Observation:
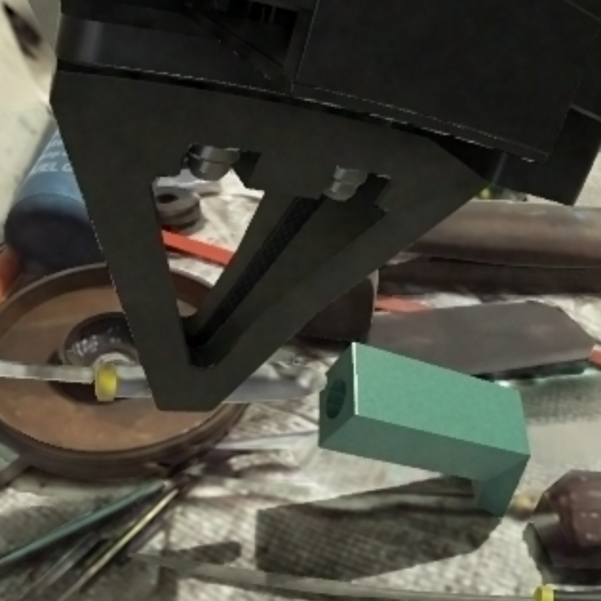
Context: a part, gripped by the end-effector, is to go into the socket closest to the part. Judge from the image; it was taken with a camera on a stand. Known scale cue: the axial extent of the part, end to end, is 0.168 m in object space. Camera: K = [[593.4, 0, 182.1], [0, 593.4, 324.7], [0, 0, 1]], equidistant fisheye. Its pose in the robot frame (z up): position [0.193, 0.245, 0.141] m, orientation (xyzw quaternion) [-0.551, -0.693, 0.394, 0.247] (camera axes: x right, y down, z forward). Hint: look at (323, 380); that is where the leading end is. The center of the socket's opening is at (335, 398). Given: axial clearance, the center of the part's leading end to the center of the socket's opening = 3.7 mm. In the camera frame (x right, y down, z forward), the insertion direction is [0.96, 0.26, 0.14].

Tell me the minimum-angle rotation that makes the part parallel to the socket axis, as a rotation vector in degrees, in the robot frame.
[-6, -6, -12]
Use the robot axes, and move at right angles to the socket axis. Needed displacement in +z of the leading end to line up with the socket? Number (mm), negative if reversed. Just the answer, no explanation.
-1.8
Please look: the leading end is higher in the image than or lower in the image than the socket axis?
higher
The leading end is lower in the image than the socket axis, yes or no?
no
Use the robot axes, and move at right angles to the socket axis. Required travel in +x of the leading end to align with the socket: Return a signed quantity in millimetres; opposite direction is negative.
3.2
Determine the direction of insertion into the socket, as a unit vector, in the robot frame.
[-0.22, 0.90, -0.38]
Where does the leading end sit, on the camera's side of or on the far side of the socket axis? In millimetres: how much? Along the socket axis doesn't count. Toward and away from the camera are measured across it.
far side, 1.3 mm
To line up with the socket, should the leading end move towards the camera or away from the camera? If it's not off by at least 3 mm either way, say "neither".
neither
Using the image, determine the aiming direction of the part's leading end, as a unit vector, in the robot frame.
[-0.44, 0.86, -0.26]
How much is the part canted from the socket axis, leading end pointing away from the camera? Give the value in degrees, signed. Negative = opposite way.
6
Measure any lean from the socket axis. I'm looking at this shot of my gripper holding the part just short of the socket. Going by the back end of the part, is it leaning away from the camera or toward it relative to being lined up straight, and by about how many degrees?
Toward the camera, 6°
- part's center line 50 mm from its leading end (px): (117, 379)
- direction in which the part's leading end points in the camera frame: [0.97, 0.03, 0.25]
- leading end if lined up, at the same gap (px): (322, 395)
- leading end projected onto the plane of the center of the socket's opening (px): (337, 384)
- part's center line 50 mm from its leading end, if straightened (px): (123, 327)
